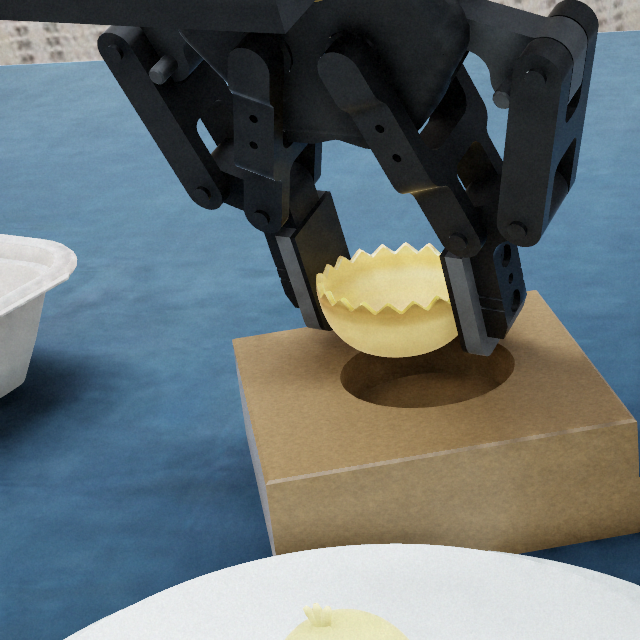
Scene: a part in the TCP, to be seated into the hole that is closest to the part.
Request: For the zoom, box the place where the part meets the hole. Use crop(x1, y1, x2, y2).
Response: crop(240, 140, 600, 500)
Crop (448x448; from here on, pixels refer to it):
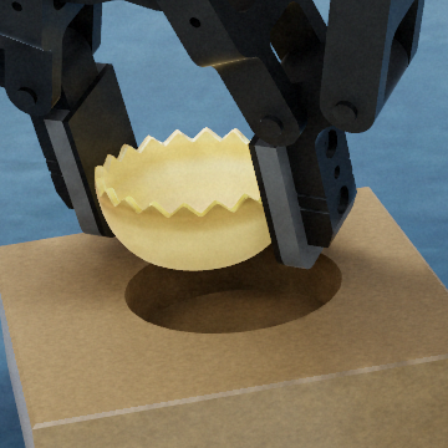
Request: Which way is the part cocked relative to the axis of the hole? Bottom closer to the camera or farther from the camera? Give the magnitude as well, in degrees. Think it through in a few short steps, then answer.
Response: Bottom at (202,249)
20 mm back along its center line: (196,170)
If it were straight, that would be at (193,169)
The difference has a component of 0.6 px closer to the camera
At about 1.59 px/mm, that's 0.6 / 1.59 = 0.4 mm
Its back end leans asin(0.4 / 20) = 1° that way, so its bottom points farther from the camera
=> Farther, 1°
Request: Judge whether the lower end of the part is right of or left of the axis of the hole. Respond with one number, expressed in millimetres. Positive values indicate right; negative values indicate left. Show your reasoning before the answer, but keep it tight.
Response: Bottom at (202,249), hole at (232,284)
Gap along the axis ≈ 2.9 mm
Pushed straight in, it lands at (203,260)
Its miss has a component of 26.9 px left
Scale that way ≈ 4.35 px/mm
Offset = 26.9 / 4.35 = 6.2 mm
=> -6.2
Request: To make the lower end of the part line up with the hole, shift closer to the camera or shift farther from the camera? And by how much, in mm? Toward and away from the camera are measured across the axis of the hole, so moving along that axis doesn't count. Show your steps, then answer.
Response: Bottom at (202,249), hole at (232,284)
Gap along the axis ≈ 2.9 mm
Pushed straight in, it lands at (203,260)
Its miss has a component of 26.9 px farther from the camera
Scale that way ≈ 1.8 px/mm
Offset = 26.9 / 1.8 = 14.9 mm
=> Closer, 14.9 mm
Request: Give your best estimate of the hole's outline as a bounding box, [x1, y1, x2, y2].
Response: [124, 240, 341, 333]
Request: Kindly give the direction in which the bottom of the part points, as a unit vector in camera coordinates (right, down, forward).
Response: [0.09, 0.91, 0.40]
